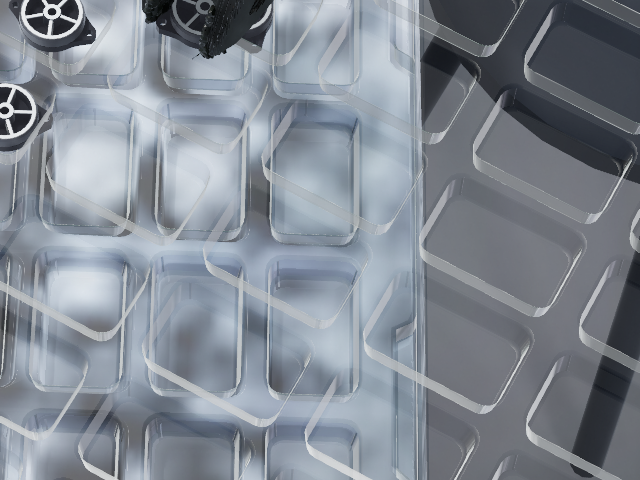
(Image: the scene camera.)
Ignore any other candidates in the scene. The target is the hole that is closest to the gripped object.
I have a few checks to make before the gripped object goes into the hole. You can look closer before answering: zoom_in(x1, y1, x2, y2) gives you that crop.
zoom_in(60, 0, 360, 300)
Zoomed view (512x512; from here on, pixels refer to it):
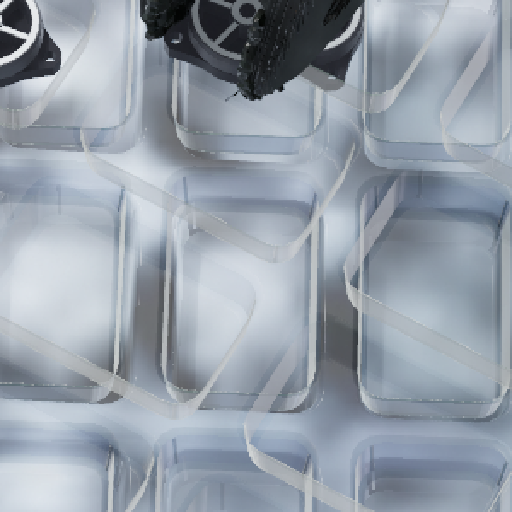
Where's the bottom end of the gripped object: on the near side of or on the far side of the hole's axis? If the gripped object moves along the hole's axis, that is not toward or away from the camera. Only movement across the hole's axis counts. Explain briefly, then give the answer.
Lower end at (246, 31), hole at (218, 135)
Gap along the axis ≈ 35.7 mm
Pushed straight in, it lands at (239, 142)
Its miss has a component of 4.9 px to the near side
Scale that way ≈ 5.29 px/mm
Offset = 4.9 / 5.29 = 0.9 mm
So: near side
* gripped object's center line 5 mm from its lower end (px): (247, 15)
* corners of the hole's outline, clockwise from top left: (148, 19), (368, 132), (289, 254), (66, 139)
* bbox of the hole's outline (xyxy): [66, 19, 368, 254]
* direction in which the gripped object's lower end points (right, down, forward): [-0.06, 0.41, 0.91]
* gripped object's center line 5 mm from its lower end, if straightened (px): (247, 15)
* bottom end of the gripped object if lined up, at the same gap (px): (223, 25)
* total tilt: 2°
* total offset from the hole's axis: 3.8 mm
